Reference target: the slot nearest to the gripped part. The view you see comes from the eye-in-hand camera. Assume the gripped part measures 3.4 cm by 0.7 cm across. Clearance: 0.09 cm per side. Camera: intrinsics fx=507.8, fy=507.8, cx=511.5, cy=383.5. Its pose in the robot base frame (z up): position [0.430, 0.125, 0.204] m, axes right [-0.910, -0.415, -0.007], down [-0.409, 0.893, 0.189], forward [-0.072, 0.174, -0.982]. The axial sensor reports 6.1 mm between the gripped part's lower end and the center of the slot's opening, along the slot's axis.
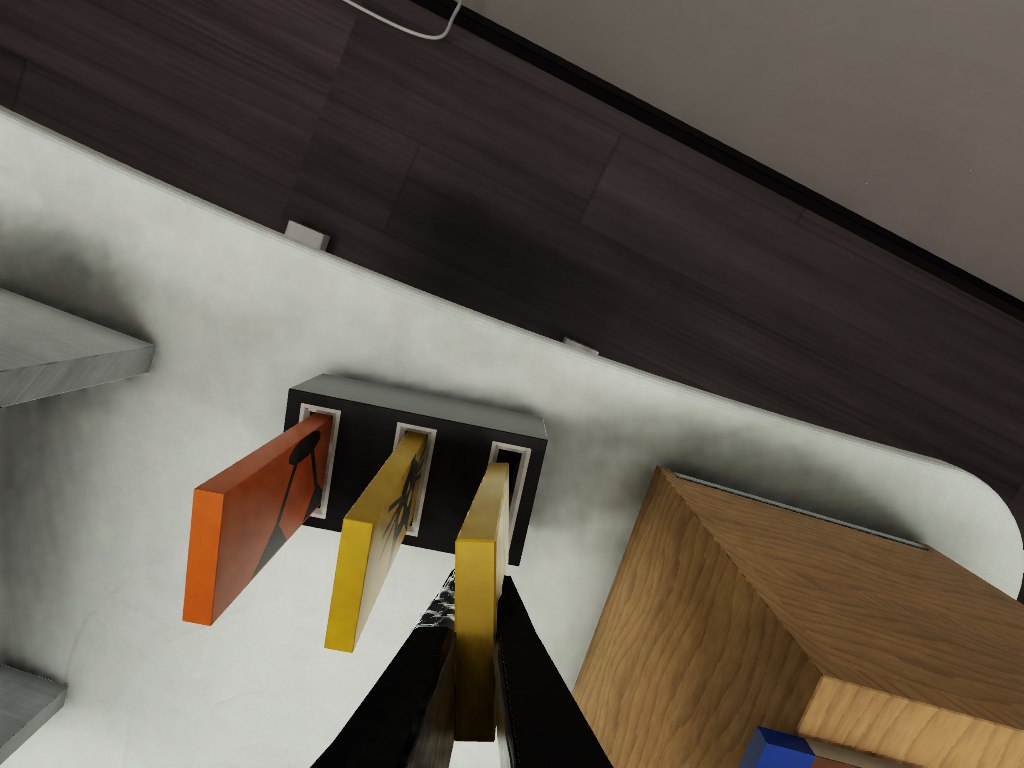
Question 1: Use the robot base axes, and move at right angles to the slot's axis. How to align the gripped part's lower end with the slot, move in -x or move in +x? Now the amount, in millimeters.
0 mm
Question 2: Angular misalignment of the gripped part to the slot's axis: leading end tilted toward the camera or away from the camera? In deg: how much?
12° away
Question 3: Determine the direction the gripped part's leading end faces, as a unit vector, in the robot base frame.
[-0.09, 0.18, -0.98]
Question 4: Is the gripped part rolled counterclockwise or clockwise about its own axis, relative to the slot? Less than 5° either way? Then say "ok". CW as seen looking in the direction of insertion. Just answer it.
Counterclockwise
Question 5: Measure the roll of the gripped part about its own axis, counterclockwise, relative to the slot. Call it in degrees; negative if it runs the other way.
+11
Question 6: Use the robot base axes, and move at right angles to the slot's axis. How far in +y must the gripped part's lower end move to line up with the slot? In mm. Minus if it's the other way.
-2
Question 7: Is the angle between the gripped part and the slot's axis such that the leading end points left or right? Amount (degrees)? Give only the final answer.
1° right
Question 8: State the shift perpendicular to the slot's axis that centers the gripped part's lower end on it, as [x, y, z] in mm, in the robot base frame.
[0.4, -2.0, 0.0]
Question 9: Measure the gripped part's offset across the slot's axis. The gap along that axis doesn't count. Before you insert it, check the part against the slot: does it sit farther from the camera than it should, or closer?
Farther
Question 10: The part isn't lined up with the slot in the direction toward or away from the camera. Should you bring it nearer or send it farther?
Nearer
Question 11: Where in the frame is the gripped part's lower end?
[498, 511]
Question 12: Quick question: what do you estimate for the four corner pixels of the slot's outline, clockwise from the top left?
[496, 446], [525, 452], [504, 548], [476, 543]
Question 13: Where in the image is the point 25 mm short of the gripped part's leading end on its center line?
[495, 531]
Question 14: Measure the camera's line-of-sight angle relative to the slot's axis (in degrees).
24
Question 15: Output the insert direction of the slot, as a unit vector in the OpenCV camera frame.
[0.01, -0.19, 0.98]
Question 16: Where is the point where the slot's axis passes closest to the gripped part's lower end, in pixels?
[500, 506]
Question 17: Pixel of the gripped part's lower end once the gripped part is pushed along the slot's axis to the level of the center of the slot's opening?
[499, 503]
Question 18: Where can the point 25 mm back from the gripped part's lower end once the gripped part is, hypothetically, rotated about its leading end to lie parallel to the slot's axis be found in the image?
[496, 547]
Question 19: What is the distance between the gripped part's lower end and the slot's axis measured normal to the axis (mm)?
2
